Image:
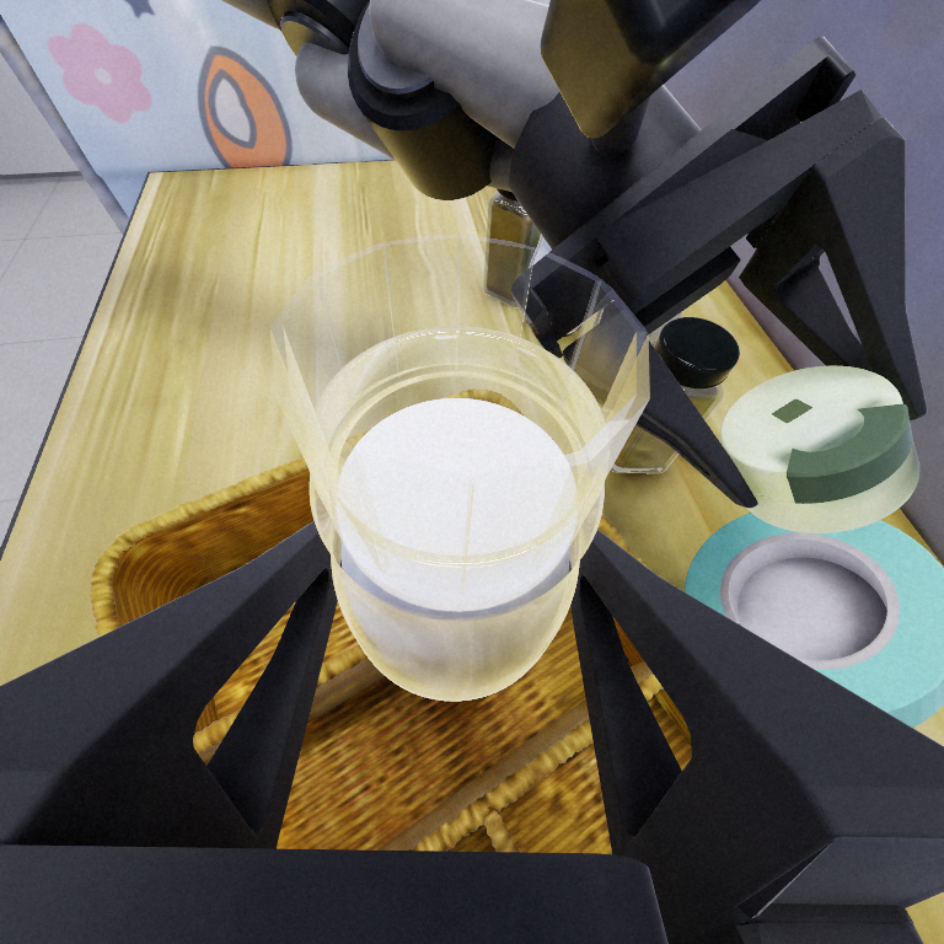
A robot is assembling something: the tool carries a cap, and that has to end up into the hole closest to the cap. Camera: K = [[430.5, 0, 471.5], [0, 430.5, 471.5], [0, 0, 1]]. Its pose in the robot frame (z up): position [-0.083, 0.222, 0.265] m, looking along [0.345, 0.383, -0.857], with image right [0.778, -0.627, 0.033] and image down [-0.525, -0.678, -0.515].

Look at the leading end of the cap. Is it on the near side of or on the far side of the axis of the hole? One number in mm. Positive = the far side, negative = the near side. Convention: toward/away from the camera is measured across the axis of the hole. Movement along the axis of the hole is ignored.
19
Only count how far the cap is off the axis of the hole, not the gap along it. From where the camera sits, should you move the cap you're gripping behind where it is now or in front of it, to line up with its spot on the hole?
In front
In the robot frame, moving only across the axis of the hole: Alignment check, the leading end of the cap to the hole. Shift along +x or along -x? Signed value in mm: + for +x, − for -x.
-23
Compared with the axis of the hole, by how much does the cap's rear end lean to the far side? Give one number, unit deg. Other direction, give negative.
3
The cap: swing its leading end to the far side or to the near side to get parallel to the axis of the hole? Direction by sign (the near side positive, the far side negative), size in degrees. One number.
-3
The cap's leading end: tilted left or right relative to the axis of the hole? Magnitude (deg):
right, 1°
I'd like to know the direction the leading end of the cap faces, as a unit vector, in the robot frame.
[0.32, -0.59, -0.74]
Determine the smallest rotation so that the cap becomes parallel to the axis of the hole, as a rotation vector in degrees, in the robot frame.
[3, -1, 2]
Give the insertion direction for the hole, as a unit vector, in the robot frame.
[0.35, -0.55, -0.76]
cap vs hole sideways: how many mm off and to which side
16 mm, right
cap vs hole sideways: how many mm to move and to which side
16 mm, left
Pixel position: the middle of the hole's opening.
(799, 595)
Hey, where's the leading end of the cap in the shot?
(817, 473)
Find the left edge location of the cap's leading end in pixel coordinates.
(736, 489)
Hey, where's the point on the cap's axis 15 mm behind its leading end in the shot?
(808, 444)
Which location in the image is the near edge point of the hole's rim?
(818, 660)
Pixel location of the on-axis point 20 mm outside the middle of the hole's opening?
(791, 573)
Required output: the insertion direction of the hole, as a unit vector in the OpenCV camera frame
[0.59, 0.58, 0.56]
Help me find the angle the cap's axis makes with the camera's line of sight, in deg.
39°
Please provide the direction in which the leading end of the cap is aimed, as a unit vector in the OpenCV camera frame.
[0.59, 0.62, 0.52]
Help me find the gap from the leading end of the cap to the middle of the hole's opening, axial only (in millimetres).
56 mm
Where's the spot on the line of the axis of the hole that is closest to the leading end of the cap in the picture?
(773, 527)
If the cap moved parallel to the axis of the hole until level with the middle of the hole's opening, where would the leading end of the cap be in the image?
(835, 549)
